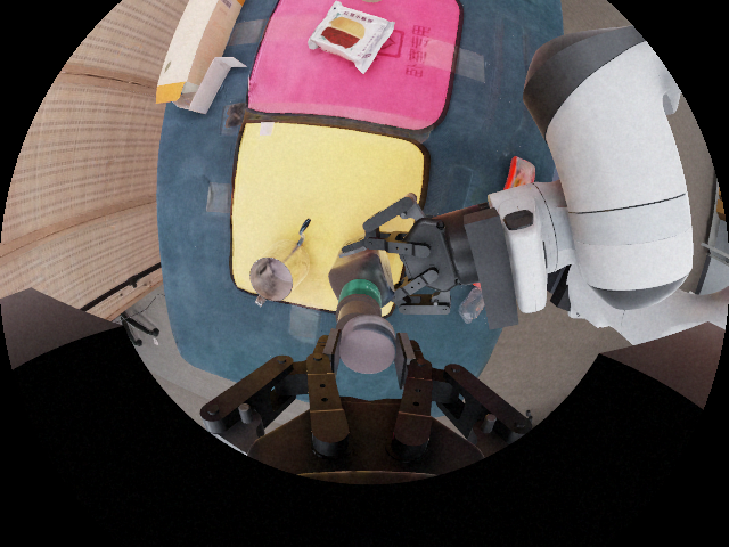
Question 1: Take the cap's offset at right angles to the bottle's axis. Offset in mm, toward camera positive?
-2.2 mm

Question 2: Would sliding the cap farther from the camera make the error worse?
Yes

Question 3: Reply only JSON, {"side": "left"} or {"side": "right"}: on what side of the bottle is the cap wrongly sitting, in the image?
{"side": "right"}
